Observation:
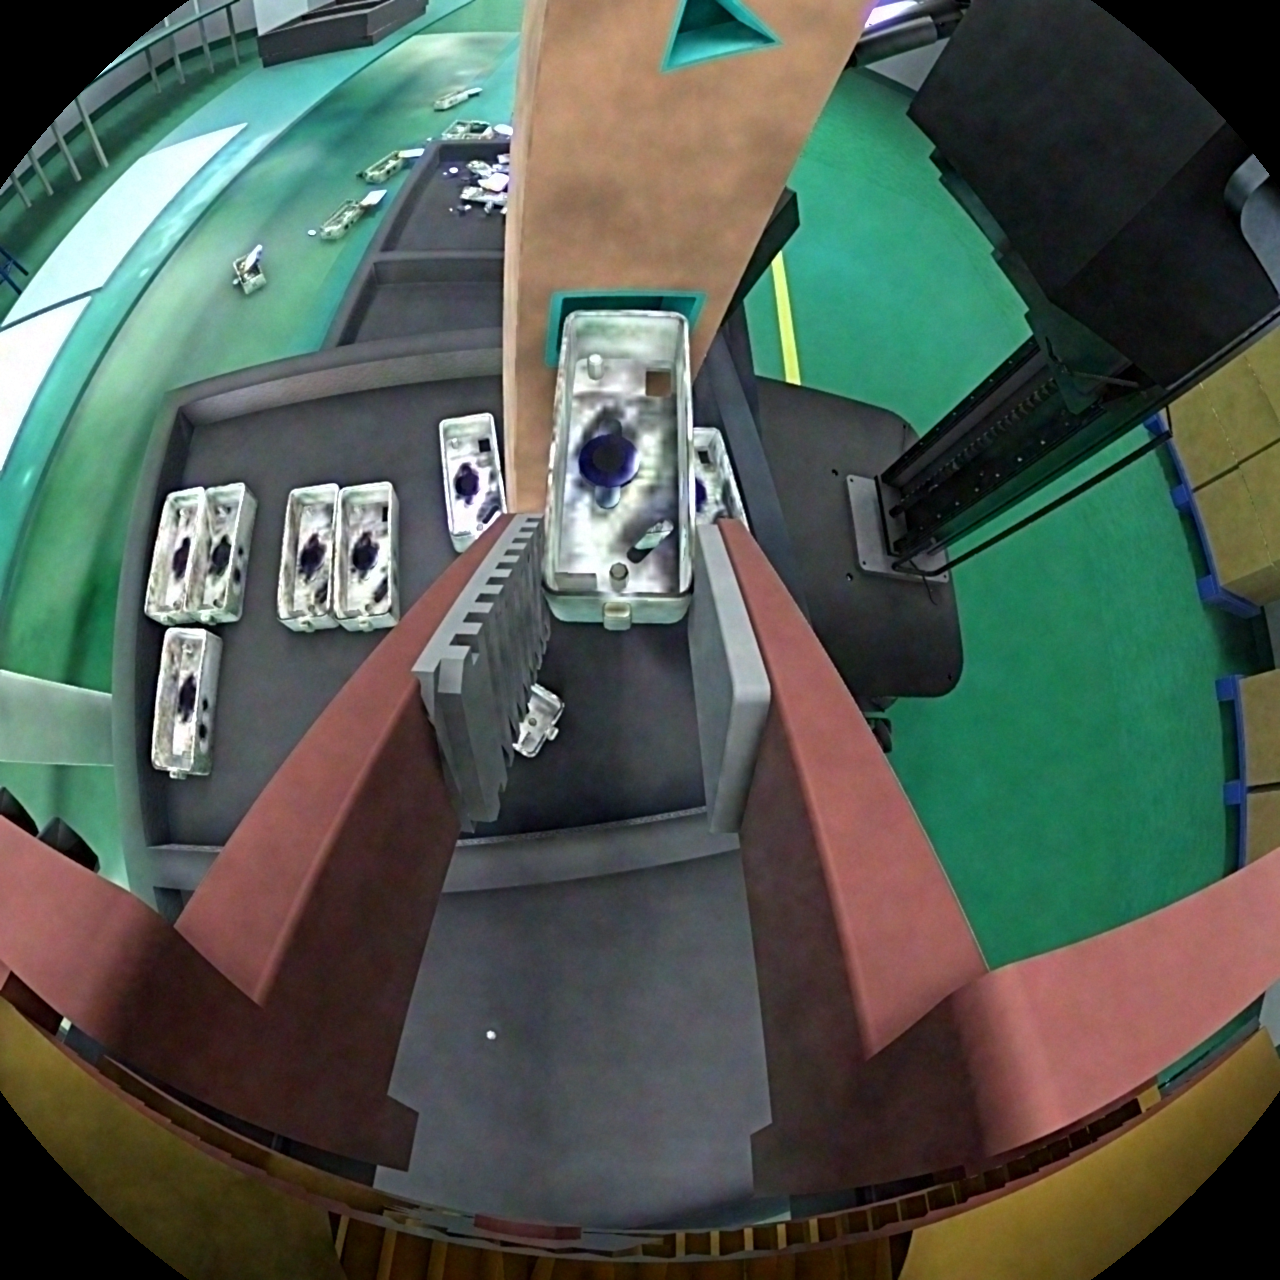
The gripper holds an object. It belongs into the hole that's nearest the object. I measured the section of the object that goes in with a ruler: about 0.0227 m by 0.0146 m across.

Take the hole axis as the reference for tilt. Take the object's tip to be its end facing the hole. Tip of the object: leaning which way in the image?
Right
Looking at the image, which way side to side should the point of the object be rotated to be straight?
Left
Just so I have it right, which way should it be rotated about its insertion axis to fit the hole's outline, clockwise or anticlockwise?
Clockwise
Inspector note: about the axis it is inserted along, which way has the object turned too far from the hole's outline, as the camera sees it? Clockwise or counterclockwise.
counterclockwise
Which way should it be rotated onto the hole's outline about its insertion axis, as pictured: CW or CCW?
CW
